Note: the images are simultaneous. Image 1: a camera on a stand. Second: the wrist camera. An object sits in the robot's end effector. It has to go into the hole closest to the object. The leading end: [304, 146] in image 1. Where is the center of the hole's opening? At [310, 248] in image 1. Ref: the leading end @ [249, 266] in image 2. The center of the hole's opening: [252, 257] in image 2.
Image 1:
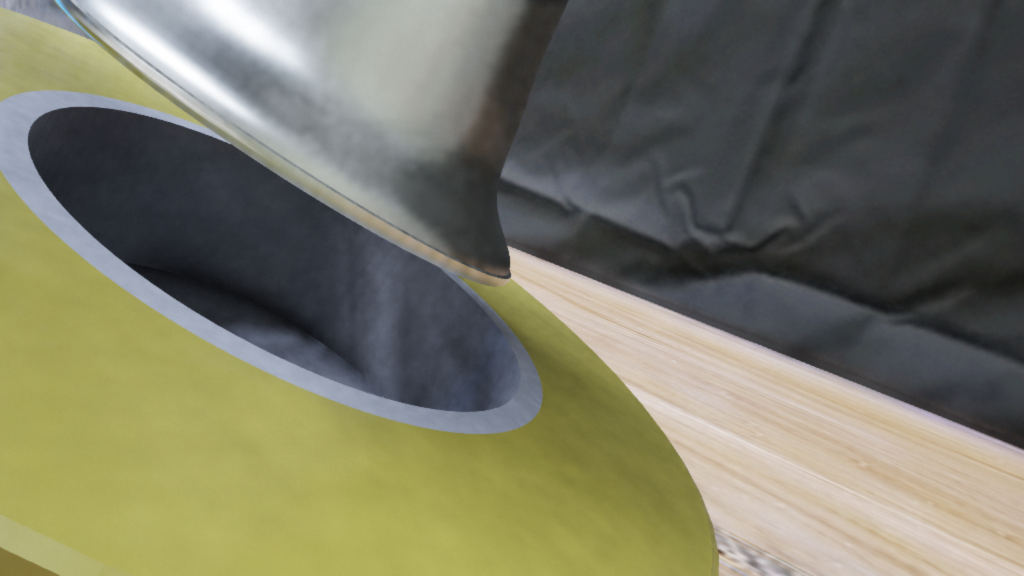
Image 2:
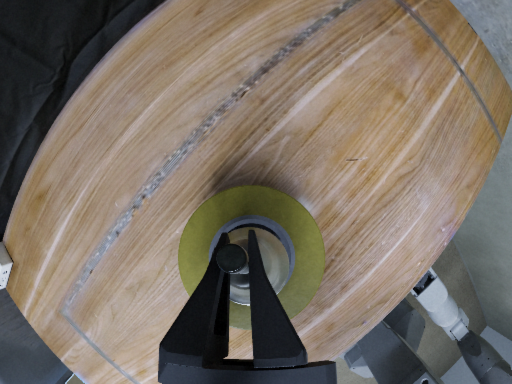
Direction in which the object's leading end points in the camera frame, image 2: [0.04, 0.34, 0.94]
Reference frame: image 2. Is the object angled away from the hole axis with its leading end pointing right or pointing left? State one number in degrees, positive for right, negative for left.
4
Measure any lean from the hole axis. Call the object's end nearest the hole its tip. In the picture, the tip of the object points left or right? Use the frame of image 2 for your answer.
right
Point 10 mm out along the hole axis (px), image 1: [341, 196]
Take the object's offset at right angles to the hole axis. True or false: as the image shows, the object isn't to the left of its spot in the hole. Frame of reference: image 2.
False
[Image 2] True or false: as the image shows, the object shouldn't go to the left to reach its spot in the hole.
True
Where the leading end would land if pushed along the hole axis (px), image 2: [249, 265]
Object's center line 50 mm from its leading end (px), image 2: [244, 264]
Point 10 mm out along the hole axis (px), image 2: [252, 257]
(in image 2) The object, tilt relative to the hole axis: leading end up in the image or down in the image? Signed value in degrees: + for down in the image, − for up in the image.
3
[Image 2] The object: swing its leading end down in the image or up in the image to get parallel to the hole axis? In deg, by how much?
Up, 3°
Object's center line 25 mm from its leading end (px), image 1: [392, 12]
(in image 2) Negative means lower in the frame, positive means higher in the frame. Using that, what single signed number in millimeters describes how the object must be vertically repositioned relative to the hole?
+8.6 mm
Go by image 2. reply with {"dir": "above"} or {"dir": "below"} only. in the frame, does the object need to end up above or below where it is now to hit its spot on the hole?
{"dir": "above"}
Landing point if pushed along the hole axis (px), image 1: [264, 217]
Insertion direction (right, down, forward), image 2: [-0.04, 0.28, 0.96]
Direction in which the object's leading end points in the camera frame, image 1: [-0.58, 0.81, 0.11]
